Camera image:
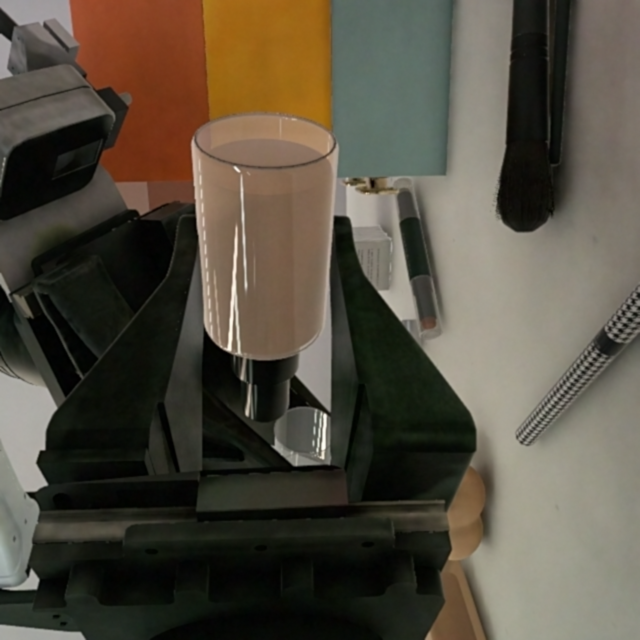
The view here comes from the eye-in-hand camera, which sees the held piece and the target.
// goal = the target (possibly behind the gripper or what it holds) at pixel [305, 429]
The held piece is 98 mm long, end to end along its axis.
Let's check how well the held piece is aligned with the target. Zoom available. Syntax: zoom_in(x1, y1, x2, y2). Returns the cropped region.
zoom_in(160, 220, 430, 490)
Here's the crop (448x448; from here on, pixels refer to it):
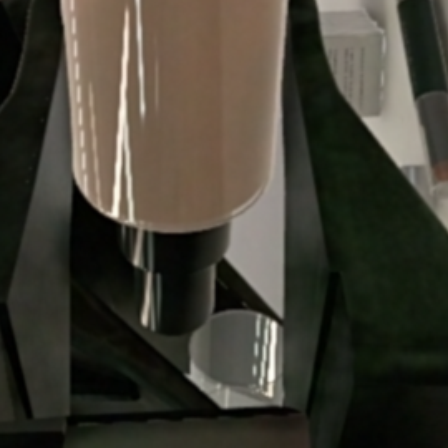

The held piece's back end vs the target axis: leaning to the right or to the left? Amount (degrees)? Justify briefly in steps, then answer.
Leading end at (174, 310)
50 mm back along its center line: (174, 116)
If it were straight, that would be at (181, 120)
The difference has a component of 6.9 px to the left
At about 5.56 px/mm, that's 6.9 / 5.56 = 1.2 mm
Its back end leans asin(1.2 / 50) = 1° that way, so its leading end points to the right
So: 1° left

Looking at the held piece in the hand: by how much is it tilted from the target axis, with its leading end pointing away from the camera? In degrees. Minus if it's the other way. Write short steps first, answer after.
If it were straight, the held piece would be seen about 43° from end-on
It's seen about 44° from end-on
Its back end leans 44 - 43 = 1° further from the camera, so its leading end points nearer to the camera
So: -1

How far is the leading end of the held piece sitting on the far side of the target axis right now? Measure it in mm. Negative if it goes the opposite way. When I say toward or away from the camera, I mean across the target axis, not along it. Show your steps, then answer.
Leading end at (174, 310), target at (241, 347)
Gap along the axis ≈ 12.5 mm
Pushed straight in, it lands at (173, 350)
Its miss has a component of 6.1 px nearer to the camera
Scale that way ≈ 3.53 px/mm
Offset = 6.1 / 3.53 = 1.7 mm
So: -1.7

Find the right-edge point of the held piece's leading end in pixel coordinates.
(213, 312)

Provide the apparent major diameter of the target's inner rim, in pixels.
98

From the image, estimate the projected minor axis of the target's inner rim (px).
74

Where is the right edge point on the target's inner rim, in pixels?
(290, 350)

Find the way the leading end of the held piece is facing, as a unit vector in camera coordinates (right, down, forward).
[-0.06, 0.79, 0.61]

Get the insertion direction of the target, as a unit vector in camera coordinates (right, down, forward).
[-0.08, 0.77, 0.63]

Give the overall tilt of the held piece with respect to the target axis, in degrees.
2
